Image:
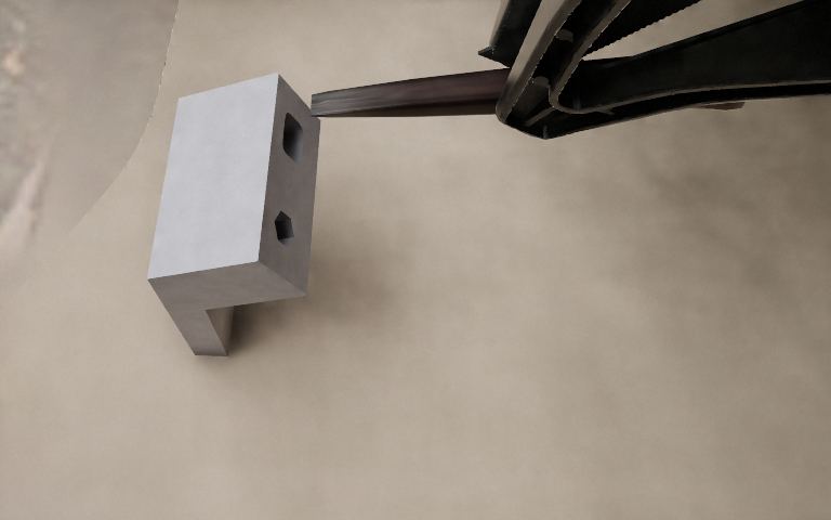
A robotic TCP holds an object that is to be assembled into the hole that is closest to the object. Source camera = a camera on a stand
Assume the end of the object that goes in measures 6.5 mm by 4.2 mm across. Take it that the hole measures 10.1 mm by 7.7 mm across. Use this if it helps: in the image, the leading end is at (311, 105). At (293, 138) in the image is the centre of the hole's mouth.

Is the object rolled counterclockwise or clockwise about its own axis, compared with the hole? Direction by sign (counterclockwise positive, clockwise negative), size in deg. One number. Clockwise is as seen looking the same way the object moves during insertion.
6
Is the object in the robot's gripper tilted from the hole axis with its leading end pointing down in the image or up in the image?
Up
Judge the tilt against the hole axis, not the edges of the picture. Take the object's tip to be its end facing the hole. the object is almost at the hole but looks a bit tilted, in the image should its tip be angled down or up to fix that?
its tip should be angled down.
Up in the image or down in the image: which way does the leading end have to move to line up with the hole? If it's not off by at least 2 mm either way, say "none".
Down
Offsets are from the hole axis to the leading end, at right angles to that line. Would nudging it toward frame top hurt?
Yes
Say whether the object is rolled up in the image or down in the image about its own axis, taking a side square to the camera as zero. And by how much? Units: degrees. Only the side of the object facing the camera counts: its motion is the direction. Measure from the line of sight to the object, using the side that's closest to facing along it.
Up, 31°
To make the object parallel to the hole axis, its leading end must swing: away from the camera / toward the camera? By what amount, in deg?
Away, 11°
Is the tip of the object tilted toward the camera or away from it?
toward
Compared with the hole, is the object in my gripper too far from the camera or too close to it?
It's too far from the camera.
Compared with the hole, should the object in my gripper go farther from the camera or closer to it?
It should go closer to the camera.
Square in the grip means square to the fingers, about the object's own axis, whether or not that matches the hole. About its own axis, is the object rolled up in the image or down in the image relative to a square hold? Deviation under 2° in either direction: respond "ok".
Down
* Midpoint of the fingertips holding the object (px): (516, 88)
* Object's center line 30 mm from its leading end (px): (449, 95)
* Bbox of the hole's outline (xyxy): [281, 109, 304, 167]
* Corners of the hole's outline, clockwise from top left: (285, 109), (304, 128), (300, 167), (281, 149)
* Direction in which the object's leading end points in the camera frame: [-0.99, 0.04, 0.14]
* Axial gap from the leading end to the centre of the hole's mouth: 4.3 mm
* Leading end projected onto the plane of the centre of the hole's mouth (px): (294, 109)
